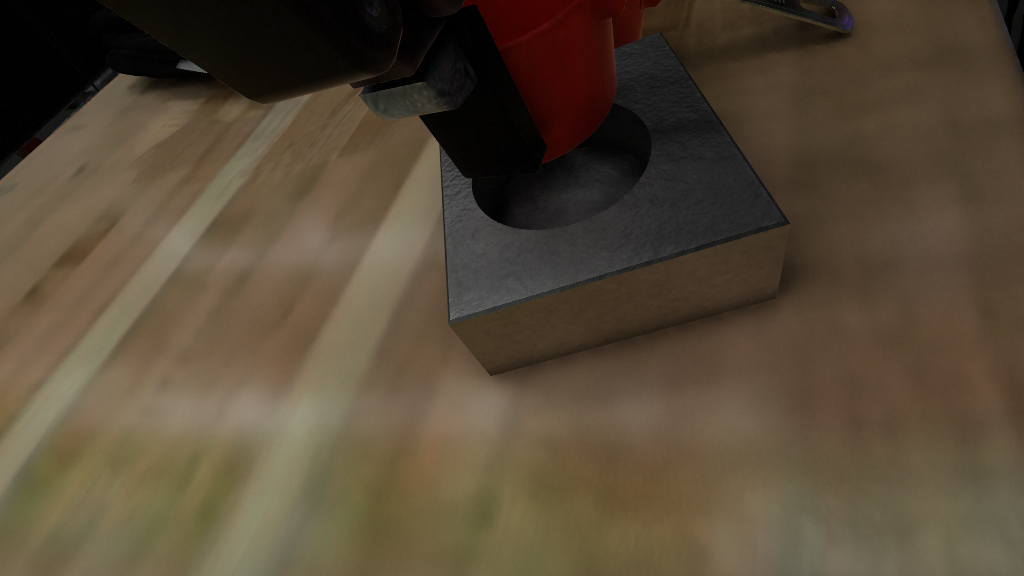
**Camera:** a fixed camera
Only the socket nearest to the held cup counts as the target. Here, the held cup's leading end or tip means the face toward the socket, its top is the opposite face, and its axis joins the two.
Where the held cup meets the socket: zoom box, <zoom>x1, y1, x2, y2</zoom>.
<zoom>350, 0, 700, 350</zoom>
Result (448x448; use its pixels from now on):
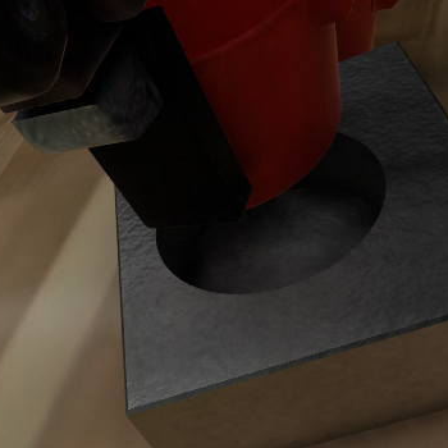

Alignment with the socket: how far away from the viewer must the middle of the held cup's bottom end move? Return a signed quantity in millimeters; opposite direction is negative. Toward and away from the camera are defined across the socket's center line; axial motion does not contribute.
-10.6

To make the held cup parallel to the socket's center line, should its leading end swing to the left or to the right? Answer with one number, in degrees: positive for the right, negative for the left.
1

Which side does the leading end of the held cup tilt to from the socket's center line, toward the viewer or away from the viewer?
away

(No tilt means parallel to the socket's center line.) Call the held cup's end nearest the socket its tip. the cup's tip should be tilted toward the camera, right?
yes
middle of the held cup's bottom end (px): [226, 138]
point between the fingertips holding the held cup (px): [245, 114]
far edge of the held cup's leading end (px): [207, 76]
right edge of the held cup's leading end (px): [335, 97]
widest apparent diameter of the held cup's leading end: 226 px
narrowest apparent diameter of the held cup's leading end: 143 px
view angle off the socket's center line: 51°
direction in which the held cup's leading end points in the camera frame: [0.28, 0.50, 0.82]
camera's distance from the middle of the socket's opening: 14.7 cm
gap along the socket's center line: 12.3 mm
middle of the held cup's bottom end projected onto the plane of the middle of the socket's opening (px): [241, 181]
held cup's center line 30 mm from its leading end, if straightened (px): [180, 1]
